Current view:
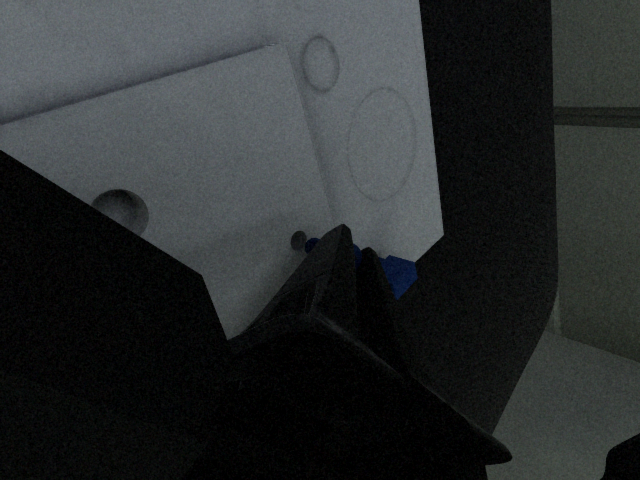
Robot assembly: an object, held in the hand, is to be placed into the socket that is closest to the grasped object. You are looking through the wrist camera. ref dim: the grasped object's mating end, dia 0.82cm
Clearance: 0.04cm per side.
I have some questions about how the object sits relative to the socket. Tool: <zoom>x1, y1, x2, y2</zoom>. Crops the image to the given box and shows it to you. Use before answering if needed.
<zoom>250, 200, 350, 300</zoom>
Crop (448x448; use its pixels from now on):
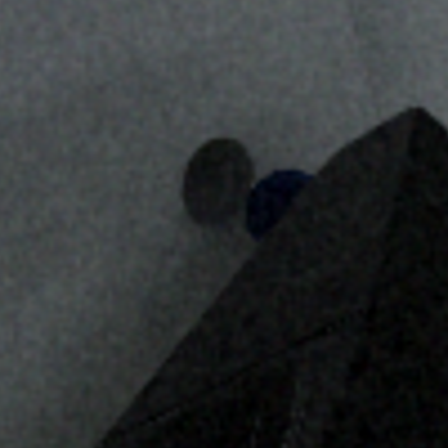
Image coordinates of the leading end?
(280, 208)
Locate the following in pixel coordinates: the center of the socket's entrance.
(219, 182)
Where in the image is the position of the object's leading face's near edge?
(245, 197)
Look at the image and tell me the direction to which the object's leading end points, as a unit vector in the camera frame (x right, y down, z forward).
[-0.51, -0.16, 0.84]
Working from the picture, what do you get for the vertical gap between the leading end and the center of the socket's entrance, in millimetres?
5
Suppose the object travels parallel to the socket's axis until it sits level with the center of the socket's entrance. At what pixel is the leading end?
(250, 198)
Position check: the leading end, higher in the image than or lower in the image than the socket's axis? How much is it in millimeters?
1 mm lower
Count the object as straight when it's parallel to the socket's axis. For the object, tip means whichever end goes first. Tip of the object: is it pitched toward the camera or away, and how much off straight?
Away, 12°
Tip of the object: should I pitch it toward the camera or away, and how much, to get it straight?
Toward, 12°
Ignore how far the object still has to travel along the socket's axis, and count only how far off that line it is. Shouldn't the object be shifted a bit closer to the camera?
Yes
